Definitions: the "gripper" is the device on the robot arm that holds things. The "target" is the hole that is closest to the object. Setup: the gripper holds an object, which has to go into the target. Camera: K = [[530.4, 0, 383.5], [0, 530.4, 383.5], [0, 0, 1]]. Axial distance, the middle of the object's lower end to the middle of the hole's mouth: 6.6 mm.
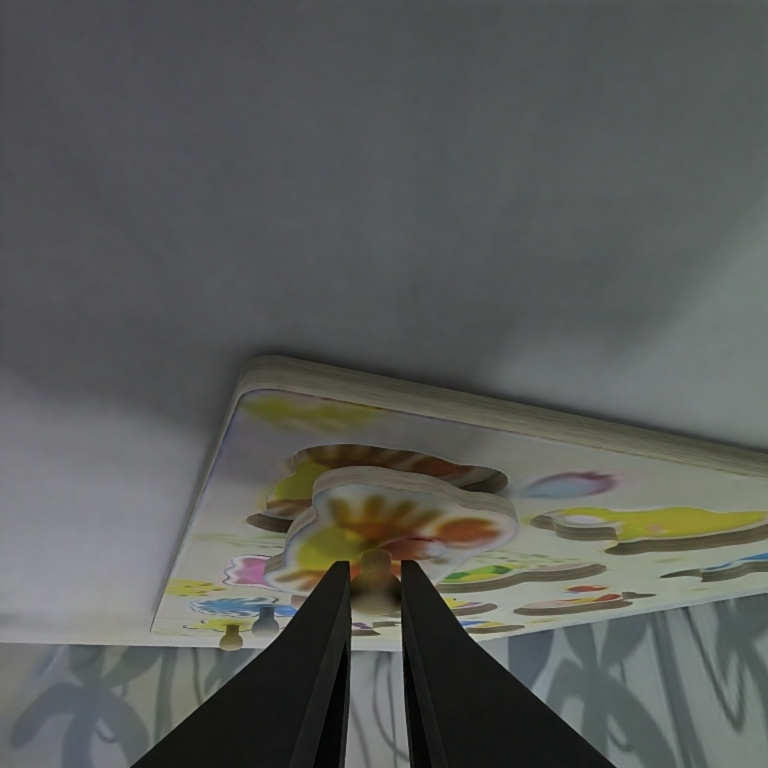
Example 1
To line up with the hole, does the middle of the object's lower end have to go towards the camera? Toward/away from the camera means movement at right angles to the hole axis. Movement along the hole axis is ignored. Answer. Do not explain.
Yes

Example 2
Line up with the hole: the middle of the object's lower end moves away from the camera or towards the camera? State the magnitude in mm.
Towards, 7 mm

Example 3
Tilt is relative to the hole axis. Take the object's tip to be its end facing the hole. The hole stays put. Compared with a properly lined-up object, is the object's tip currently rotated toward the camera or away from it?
The tip is rotated 11° away from the camera.

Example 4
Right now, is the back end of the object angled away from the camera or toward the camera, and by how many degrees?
Toward the camera, 11 degrees

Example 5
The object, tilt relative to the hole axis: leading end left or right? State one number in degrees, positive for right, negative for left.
1

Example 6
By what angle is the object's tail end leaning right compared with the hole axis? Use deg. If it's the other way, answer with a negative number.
-1

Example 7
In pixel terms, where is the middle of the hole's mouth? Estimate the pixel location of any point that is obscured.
(367,504)

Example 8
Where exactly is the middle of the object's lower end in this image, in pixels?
(382,542)

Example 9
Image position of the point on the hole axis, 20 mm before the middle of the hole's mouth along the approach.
(366,601)

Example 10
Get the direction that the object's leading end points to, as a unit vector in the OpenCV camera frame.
[0.00, -0.75, 0.66]

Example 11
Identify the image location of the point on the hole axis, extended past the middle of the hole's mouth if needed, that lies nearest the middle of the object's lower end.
(367,534)

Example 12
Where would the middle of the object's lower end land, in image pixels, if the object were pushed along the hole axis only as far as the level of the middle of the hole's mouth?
(381,513)
